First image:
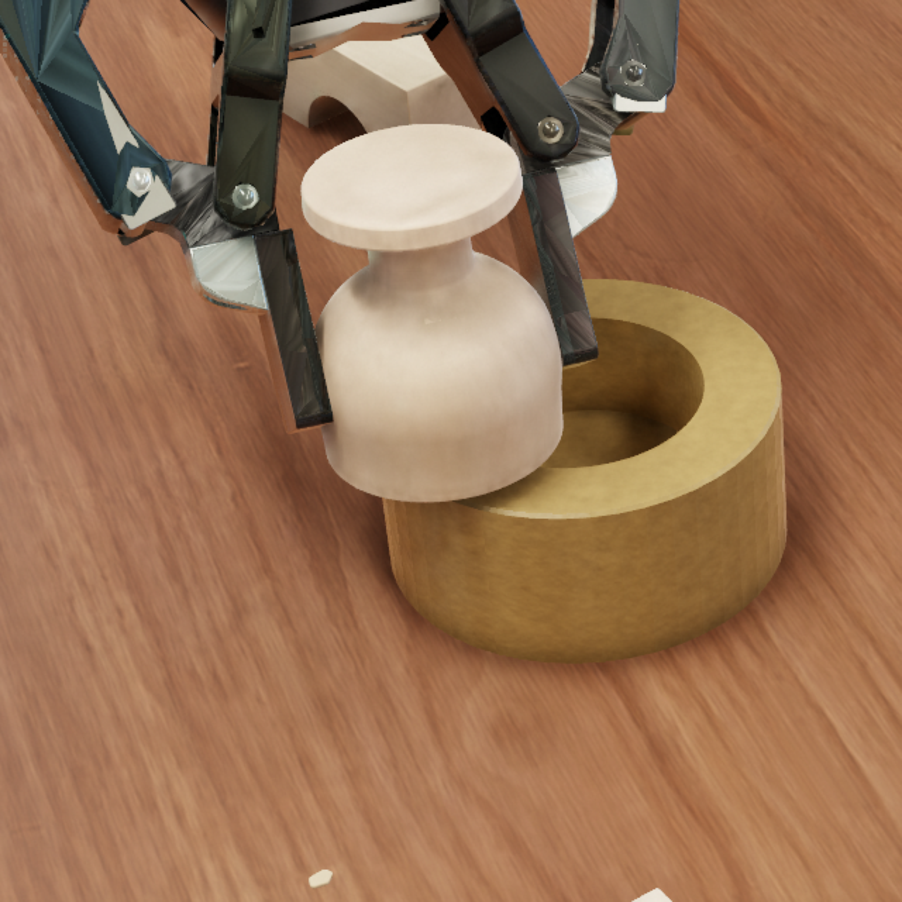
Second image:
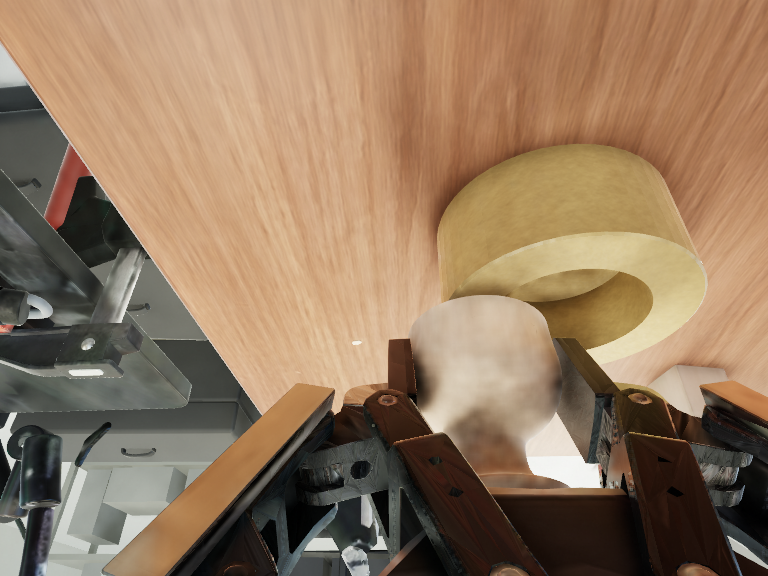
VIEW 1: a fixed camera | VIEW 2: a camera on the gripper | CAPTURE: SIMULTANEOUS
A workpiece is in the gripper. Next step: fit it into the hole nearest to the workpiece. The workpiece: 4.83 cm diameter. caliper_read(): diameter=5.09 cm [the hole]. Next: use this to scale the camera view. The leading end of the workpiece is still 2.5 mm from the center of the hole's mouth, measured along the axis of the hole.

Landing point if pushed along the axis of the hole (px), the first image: (445, 446)
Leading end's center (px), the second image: (476, 336)
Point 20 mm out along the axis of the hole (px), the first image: (567, 306)
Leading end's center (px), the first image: (444, 436)
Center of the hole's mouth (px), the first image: (575, 390)

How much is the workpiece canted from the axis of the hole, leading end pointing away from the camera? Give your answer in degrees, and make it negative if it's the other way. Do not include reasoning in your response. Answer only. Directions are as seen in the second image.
3
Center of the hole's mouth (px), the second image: (567, 316)

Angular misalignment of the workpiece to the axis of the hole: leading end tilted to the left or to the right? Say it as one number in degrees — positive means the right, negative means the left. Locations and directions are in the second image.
-1
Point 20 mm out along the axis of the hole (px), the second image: (581, 372)
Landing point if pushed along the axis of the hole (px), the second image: (475, 330)
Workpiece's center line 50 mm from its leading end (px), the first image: (414, 210)
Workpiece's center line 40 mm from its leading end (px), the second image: (490, 453)
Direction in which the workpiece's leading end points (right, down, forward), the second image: [0.01, -0.78, 0.63]
